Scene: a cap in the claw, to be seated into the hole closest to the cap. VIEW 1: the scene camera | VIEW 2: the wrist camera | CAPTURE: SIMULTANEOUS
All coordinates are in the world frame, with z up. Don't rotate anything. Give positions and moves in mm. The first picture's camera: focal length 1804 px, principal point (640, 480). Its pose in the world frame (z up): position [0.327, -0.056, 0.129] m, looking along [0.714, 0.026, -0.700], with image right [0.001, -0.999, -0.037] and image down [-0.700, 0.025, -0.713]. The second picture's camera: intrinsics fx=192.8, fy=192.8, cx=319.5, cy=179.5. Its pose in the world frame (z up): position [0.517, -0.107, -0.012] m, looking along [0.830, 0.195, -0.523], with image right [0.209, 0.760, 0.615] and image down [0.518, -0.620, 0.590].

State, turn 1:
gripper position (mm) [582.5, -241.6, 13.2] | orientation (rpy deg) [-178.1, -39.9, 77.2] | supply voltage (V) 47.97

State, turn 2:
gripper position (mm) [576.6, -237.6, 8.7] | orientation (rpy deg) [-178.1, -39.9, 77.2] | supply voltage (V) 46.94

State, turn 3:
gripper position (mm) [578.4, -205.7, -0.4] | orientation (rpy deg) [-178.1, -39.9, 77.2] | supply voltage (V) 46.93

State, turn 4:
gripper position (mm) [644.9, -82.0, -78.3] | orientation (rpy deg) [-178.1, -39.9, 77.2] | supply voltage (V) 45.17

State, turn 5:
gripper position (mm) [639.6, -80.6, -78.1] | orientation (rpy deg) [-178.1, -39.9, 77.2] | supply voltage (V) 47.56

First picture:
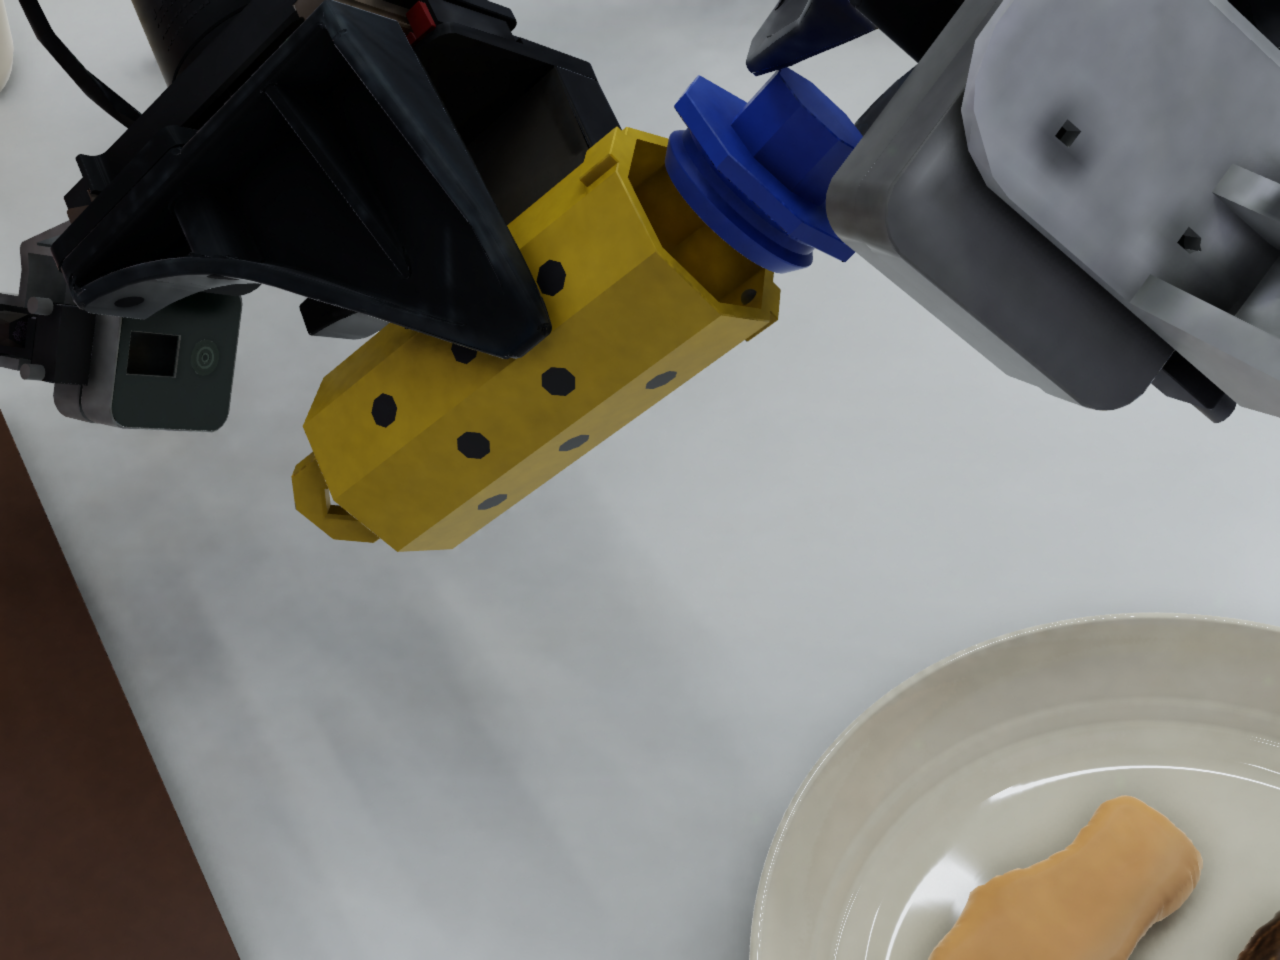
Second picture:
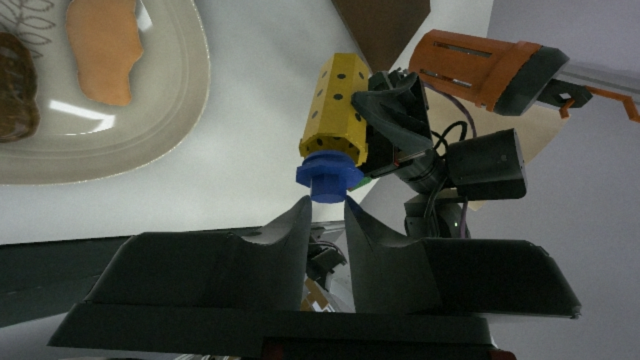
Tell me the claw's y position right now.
-80.6
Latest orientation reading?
[-178.1, -39.9, 77.2]
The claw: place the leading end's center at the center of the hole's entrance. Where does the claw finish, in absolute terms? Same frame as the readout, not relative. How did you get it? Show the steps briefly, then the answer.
Now at [639.6, -80.6, -78.1]
Move by [0.3, 5.9, -2.6]
x: 639.6 + 0.3 = 639.9
y: -80.6 + 5.9 = -74.7
z: -78.1 - 2.6 = -80.7
So: [639.9, -74.7, -80.7]
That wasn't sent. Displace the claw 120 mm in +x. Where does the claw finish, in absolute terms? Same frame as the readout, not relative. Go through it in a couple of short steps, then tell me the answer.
Now at [639.6, -80.6, -78.1]
Move by [120.0, 0.0, 0.0]
x: 639.6 + 120.0 = 759.6
y: -80.6 + 0.0 = -80.6
z: -78.1 + 0.0 = -78.1
So: [759.6, -80.6, -78.1]
